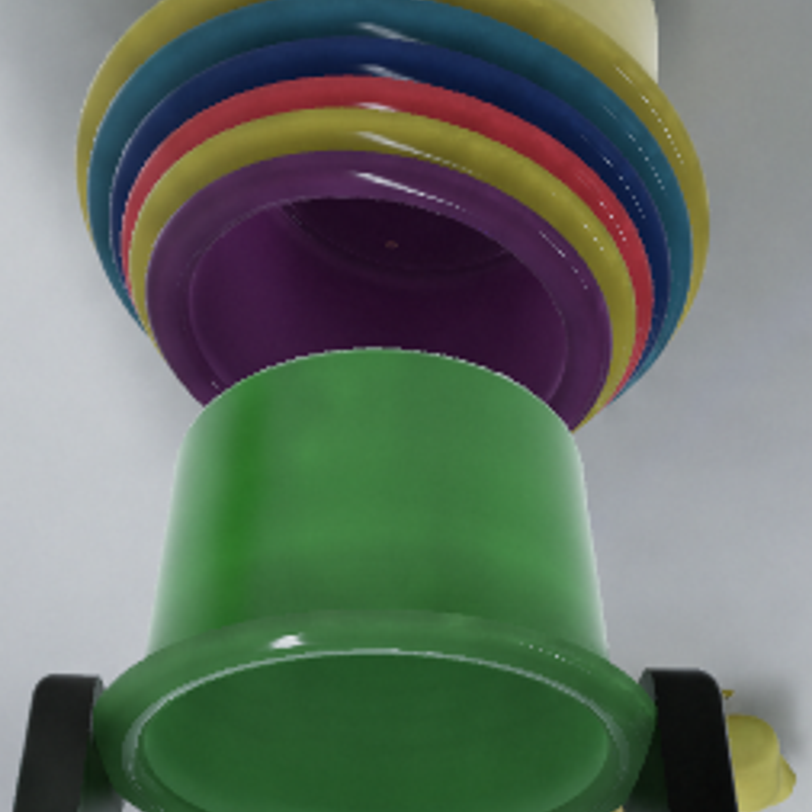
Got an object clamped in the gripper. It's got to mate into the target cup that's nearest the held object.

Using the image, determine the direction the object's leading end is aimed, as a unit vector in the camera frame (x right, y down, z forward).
[0.00, -0.85, 0.53]
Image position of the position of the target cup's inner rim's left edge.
[180, 311]
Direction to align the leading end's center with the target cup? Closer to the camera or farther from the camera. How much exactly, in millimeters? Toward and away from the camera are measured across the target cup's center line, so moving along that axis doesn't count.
farther, 9.2 mm
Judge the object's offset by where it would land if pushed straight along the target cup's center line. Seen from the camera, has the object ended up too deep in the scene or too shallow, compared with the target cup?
Too shallow
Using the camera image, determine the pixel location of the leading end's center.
[379, 467]
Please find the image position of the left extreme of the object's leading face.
[186, 452]
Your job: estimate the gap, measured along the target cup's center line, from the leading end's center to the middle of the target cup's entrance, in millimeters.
24.5 mm
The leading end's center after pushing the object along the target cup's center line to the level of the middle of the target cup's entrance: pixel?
[409, 306]
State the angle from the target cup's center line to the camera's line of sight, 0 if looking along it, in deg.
49 degrees
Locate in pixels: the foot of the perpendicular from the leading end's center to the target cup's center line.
[342, 507]
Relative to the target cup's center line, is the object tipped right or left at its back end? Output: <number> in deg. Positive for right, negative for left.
8
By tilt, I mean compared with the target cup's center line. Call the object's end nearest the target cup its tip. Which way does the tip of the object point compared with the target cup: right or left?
Left
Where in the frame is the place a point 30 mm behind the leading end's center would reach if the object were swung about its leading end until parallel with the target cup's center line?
[334, 707]
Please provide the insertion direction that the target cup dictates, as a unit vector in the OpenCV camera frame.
[0.14, -0.84, 0.53]
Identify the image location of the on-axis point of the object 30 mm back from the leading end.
[377, 709]
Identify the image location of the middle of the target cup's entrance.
[374, 350]
